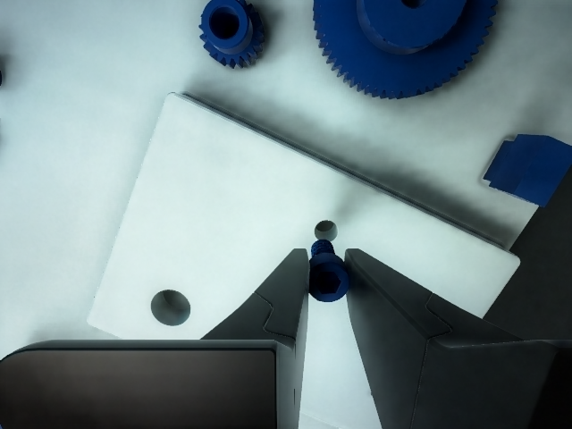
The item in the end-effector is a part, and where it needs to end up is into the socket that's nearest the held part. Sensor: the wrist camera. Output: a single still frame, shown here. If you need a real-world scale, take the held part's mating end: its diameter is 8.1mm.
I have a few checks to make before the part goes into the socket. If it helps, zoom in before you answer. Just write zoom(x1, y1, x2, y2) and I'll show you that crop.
zoom(270, 210, 370, 310)
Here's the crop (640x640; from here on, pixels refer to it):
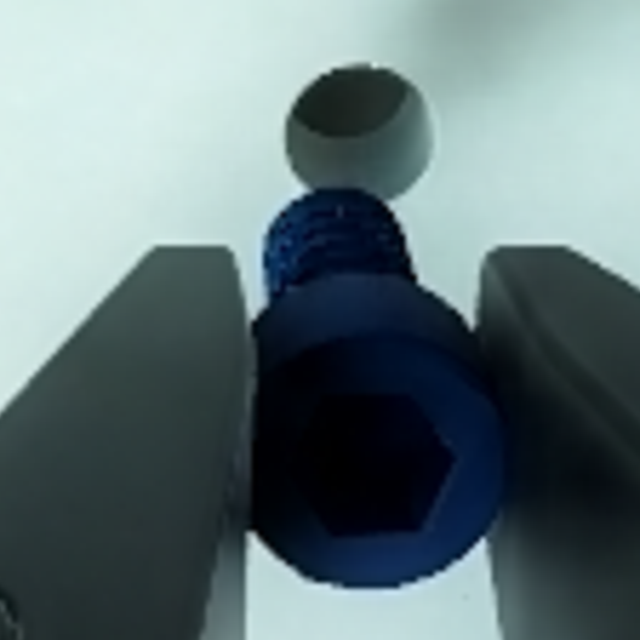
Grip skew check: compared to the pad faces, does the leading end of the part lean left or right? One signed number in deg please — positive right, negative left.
2.6
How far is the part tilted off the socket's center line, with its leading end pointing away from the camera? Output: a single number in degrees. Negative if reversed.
0.8
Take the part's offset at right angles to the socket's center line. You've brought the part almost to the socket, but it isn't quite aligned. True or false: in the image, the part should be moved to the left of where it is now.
False
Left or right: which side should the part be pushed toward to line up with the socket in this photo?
right
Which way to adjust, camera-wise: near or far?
Near.
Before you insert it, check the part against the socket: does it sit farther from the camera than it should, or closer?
Farther
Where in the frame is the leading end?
(334, 250)
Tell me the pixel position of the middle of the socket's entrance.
(360, 137)
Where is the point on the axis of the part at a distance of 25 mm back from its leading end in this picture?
(365, 434)
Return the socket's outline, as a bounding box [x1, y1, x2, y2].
[286, 66, 433, 206]
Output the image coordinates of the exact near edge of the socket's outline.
(344, 67)
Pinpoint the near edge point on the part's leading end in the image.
(318, 182)
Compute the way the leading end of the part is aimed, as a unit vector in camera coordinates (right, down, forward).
[0.04, -0.24, 0.97]
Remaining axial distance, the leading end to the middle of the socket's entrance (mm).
11.5 mm
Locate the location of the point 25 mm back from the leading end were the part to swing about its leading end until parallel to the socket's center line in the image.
(370, 440)
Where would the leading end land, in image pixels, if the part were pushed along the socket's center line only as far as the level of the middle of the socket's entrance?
(321, 185)
